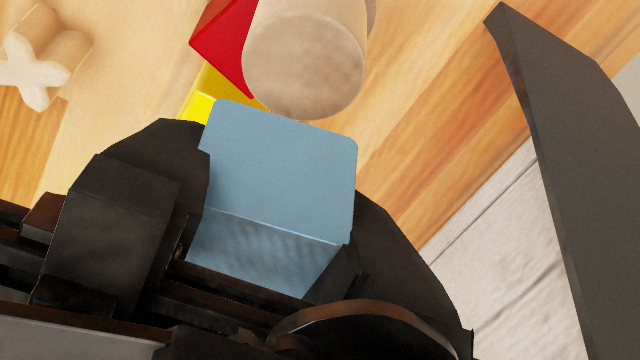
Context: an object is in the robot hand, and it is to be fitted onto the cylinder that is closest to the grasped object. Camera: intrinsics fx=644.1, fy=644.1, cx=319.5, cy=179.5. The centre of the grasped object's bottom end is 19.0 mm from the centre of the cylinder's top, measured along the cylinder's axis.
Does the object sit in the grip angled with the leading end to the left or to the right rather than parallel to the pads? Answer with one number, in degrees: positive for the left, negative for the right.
0
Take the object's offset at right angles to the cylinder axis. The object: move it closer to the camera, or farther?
Closer
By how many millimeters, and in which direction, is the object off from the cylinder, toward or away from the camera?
13.5 mm away from the camera
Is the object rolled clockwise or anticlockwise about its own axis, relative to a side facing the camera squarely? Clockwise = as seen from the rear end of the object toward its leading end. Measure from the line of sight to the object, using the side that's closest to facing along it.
clockwise
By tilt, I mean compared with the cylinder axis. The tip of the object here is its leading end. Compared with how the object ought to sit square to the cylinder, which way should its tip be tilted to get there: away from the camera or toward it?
Away from the camera
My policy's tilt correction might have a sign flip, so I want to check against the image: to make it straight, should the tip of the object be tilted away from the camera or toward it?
The tip should be tilted away from the camera.
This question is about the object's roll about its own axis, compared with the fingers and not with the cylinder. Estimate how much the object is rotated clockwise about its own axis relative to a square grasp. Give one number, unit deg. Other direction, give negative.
-6
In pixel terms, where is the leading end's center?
x=270, y=165
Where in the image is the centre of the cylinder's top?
x=303, y=71
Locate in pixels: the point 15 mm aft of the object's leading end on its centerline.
x=259, y=217
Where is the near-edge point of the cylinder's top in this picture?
x=314, y=14
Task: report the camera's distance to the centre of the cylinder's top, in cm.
14.8 cm
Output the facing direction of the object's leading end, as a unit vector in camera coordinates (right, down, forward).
[0.09, -0.70, 0.71]
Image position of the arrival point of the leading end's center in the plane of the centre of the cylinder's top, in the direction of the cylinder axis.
x=280, y=117
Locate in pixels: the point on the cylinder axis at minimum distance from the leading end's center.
x=295, y=118
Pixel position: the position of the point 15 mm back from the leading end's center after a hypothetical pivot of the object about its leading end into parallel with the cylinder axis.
x=260, y=212
